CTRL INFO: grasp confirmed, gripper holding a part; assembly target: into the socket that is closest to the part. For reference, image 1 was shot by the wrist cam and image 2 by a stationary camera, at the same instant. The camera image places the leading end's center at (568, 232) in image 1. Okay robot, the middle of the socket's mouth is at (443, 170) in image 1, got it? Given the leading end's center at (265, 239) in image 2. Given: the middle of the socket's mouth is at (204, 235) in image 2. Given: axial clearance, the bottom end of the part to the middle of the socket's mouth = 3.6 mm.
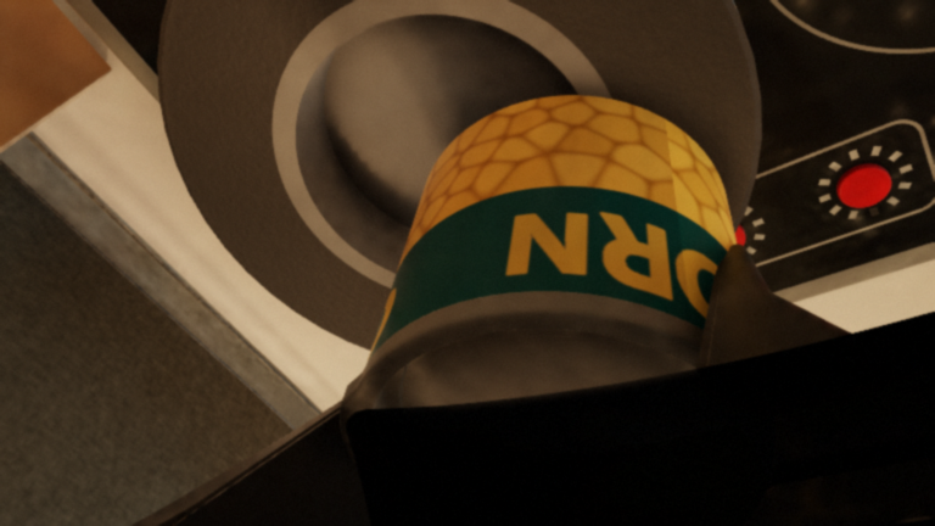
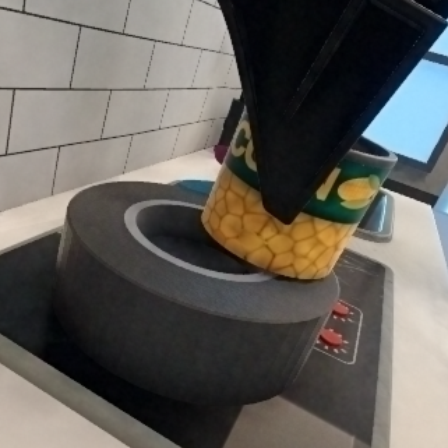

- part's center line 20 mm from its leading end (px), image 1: (565, 296)
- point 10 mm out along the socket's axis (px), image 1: (434, 195)
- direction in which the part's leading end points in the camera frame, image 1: [0.14, -0.65, 0.74]
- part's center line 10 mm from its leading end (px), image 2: (274, 221)
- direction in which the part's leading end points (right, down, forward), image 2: [-0.30, 0.84, 0.46]
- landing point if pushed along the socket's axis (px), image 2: (262, 246)
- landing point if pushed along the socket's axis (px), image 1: (569, 222)

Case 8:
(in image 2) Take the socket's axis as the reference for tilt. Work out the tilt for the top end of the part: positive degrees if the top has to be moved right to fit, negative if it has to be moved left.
-2.8°

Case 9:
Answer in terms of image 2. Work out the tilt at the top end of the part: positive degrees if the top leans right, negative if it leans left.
+2.8°

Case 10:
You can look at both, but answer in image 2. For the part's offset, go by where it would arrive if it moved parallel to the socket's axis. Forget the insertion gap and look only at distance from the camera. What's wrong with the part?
Too far from the camera.

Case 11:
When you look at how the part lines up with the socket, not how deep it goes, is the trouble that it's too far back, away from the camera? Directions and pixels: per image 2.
Yes

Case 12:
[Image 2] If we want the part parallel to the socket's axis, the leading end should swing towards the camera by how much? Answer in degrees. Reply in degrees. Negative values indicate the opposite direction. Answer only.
1.1

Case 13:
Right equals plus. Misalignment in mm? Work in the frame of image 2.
26.9 mm

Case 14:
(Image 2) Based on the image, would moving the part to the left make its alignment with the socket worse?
No
